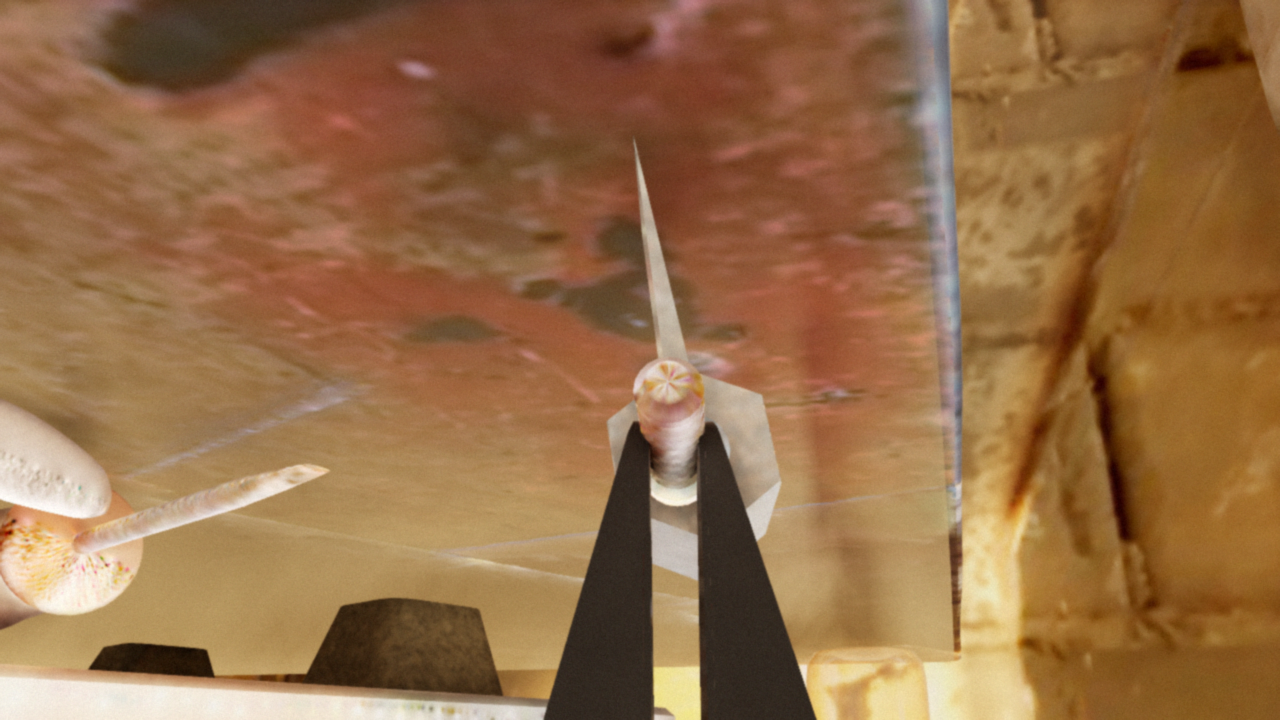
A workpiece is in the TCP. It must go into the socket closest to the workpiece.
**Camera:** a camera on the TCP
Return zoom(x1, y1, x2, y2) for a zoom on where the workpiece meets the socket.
zoom(580, 350, 820, 590)
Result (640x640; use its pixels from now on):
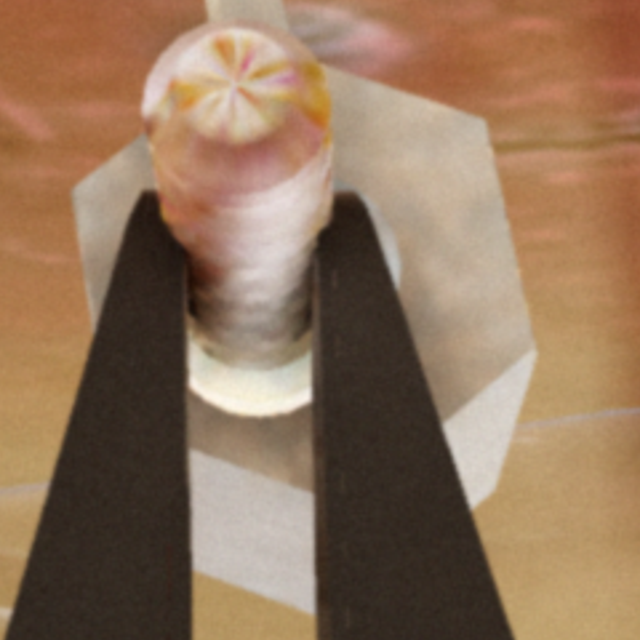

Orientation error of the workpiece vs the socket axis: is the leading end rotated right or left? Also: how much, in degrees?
1° right

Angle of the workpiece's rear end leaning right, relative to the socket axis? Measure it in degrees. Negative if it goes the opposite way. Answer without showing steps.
-1

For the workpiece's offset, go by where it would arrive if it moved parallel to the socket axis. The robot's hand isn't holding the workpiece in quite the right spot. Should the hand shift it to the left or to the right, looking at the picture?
It should shift it to the right.

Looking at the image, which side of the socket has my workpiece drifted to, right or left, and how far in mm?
Left, 1.5 mm

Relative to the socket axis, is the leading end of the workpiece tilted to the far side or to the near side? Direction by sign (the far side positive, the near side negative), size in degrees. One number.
-1

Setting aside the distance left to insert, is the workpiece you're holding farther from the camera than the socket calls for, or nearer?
Nearer

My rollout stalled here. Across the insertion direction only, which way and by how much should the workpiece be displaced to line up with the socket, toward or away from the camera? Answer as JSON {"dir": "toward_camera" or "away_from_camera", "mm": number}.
{"dir": "away_from_camera", "mm": 3.1}

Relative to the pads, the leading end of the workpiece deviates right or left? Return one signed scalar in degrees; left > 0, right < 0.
-2

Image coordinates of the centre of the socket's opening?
[300, 266]

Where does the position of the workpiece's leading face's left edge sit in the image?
[166, 335]

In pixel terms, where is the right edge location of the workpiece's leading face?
[353, 332]

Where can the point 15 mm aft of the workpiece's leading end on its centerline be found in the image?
[245, 191]

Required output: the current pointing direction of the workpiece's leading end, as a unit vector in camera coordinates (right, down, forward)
[0.06, 0.38, 0.92]

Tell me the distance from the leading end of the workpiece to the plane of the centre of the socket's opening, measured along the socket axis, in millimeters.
2.3

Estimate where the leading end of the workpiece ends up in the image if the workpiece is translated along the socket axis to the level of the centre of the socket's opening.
[260, 351]
